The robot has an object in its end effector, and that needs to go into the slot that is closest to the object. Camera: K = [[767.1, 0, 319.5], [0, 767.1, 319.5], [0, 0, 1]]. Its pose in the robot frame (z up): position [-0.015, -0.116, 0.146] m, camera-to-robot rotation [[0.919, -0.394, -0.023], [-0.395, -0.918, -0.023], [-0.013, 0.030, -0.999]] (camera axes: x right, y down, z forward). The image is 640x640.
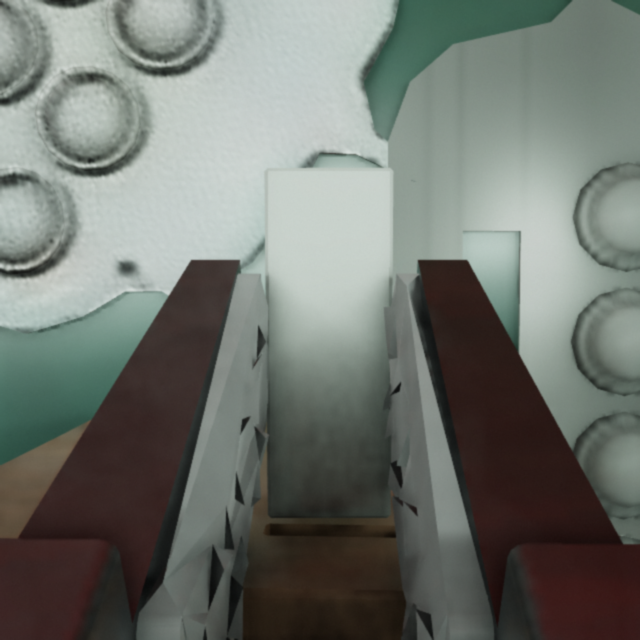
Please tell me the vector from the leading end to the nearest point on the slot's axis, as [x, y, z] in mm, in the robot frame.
[0.7, -0.3, 0.2]

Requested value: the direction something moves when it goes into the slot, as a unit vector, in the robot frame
[-0.40, -0.91, 0.00]

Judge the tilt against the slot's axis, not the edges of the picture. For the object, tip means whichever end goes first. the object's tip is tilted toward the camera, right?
no

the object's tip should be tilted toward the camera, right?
yes

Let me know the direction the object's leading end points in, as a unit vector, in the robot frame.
[-0.39, -0.92, -0.08]

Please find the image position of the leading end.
(329, 515)

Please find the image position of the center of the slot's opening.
(336, 530)

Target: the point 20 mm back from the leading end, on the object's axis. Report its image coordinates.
(328, 302)

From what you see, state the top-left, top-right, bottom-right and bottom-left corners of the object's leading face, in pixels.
(268, 512), (389, 512), (390, 518), (267, 518)

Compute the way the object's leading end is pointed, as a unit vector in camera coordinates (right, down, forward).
[0.00, 0.99, 0.11]

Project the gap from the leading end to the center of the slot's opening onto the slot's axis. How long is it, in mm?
1.3 mm

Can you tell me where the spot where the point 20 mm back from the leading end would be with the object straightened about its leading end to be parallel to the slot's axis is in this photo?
(331, 301)

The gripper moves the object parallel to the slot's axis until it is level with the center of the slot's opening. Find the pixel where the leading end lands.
(328, 529)

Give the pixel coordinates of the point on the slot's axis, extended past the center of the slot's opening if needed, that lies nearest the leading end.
(336, 516)
